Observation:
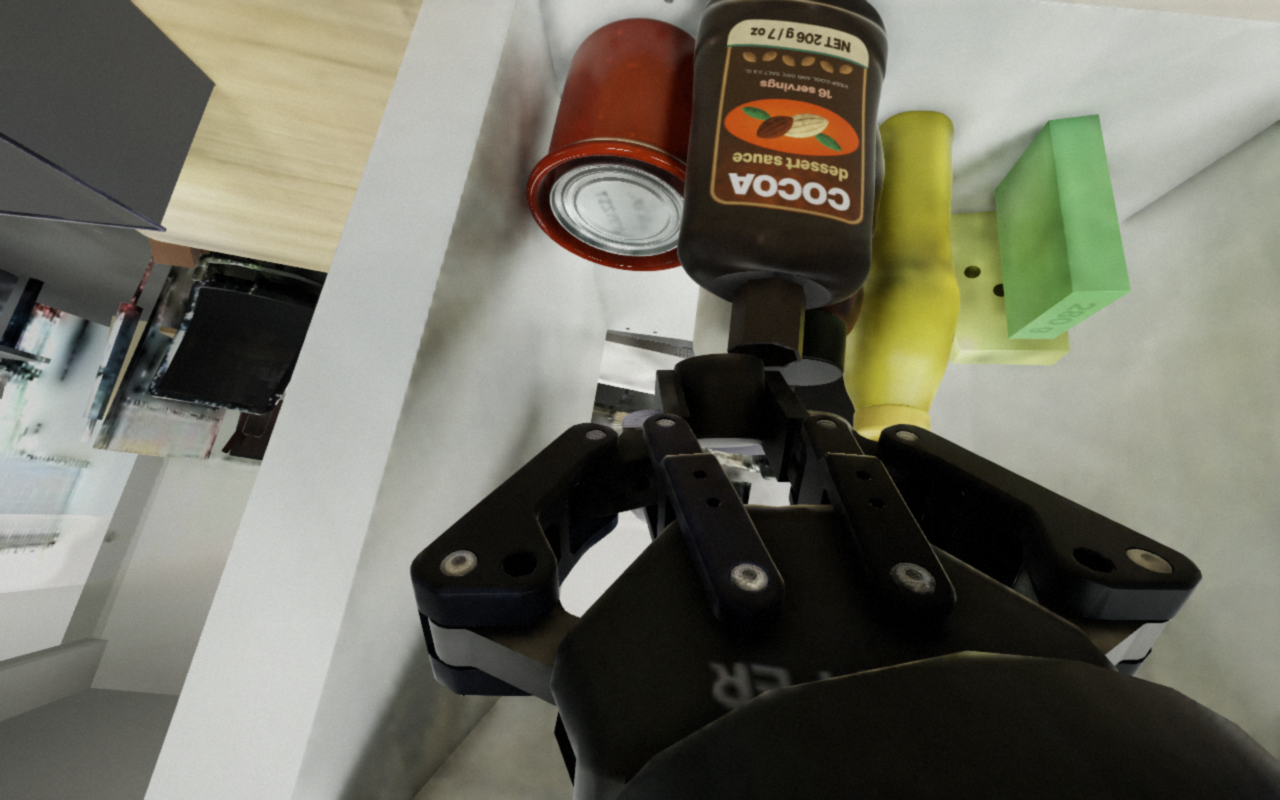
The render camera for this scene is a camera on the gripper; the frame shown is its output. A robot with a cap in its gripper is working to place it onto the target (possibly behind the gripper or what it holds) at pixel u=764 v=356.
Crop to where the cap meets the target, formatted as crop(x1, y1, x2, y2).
crop(560, 210, 820, 470)
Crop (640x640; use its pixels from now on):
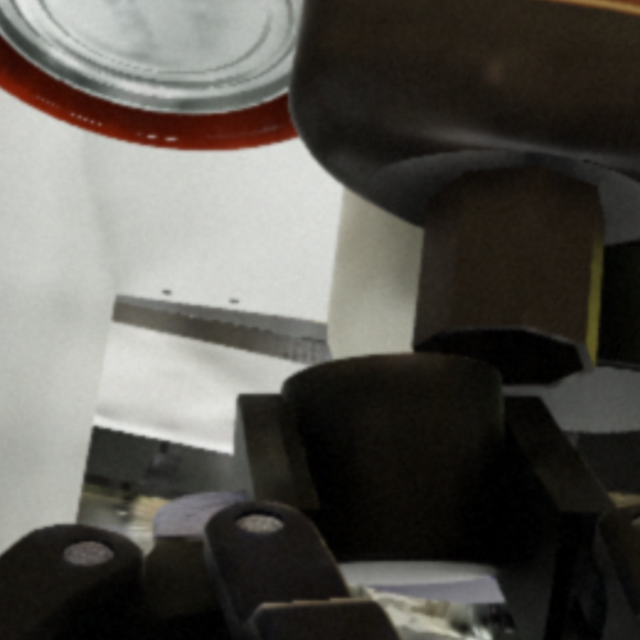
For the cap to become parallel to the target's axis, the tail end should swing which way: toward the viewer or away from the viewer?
Toward
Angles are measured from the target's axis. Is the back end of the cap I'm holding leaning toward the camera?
No.
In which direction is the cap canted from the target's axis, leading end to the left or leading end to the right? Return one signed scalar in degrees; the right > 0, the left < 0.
-7
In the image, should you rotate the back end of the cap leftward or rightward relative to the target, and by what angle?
Leftward, 7°
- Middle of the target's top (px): (502, 359)
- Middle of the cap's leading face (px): (389, 383)
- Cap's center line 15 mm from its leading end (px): (392, 490)
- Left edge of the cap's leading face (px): (279, 387)
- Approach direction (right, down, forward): [0.15, -0.96, 0.25]
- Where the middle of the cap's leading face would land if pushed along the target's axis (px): (394, 344)
